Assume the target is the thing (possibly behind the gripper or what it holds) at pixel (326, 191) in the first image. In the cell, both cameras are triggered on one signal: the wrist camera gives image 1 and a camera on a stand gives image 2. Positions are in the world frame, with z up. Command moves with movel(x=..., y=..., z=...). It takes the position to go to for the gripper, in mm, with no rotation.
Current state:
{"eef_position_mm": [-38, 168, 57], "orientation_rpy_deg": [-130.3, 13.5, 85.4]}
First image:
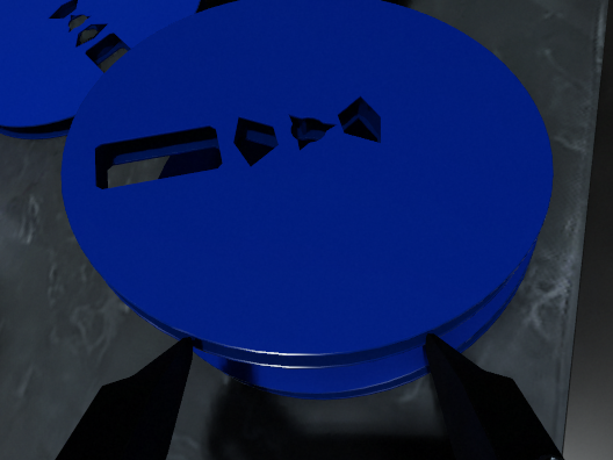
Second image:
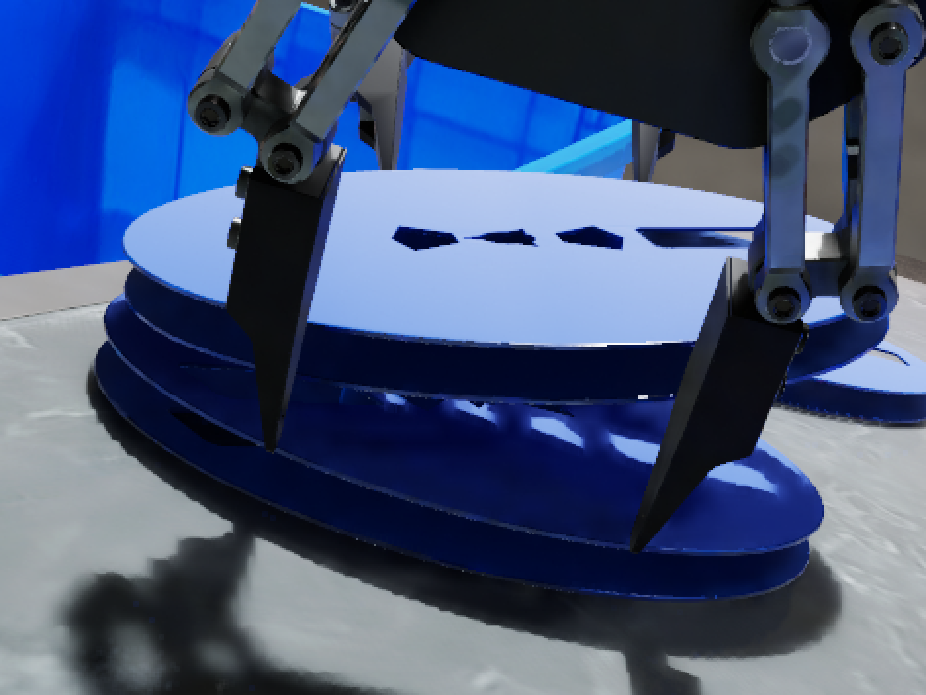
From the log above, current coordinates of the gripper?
[-38, 168, 57]
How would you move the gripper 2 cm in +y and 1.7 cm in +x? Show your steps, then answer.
Now at [-38, 168, 57]
Move by [17, 20, 0]
x: -38 + 17 = -21
y: 168 + 20 = 188
z: 57 + 0 = 57
Final answer: movel(x=-21, y=188, z=57)
